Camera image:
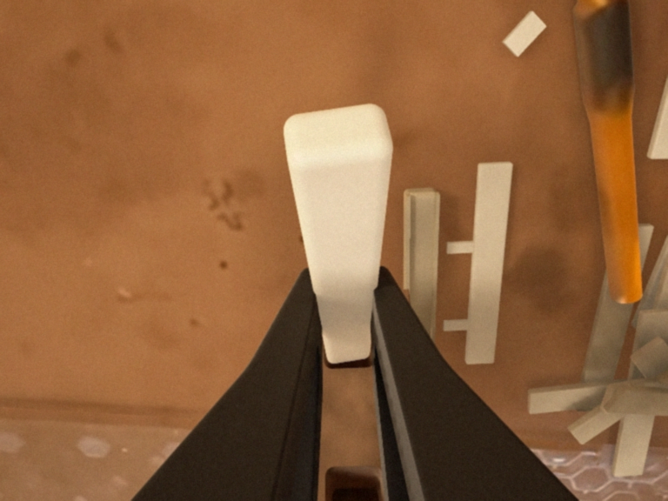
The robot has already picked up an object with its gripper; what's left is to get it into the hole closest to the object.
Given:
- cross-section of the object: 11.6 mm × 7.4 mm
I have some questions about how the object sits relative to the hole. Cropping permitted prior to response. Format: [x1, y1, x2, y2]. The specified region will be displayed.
[280, 240, 430, 390]
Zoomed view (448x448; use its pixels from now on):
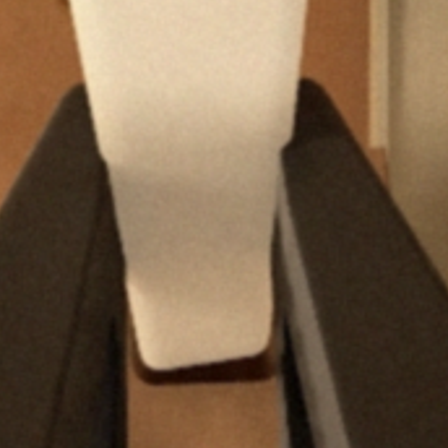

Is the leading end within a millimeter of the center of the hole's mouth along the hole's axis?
Yes
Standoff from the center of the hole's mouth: 1 mm

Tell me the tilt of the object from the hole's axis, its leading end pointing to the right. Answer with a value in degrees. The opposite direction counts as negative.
0
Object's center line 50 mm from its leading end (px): (191, 114)

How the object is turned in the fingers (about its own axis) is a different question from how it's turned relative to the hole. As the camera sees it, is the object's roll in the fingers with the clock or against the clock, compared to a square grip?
against the clock

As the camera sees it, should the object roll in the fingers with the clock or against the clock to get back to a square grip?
with the clock
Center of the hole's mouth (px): (206, 333)
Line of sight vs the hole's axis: 22 degrees

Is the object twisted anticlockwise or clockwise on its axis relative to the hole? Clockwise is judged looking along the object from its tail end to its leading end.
Anticlockwise

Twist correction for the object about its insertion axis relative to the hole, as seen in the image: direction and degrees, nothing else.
clockwise 7°
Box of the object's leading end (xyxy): [135, 281, 267, 373]
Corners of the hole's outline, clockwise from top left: (130, 287), (278, 281), (285, 380), (131, 386)
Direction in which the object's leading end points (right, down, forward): [0.04, 0.43, 0.90]

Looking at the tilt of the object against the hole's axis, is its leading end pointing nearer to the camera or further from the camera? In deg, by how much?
Further, 8 degrees
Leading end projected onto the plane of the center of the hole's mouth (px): (201, 330)
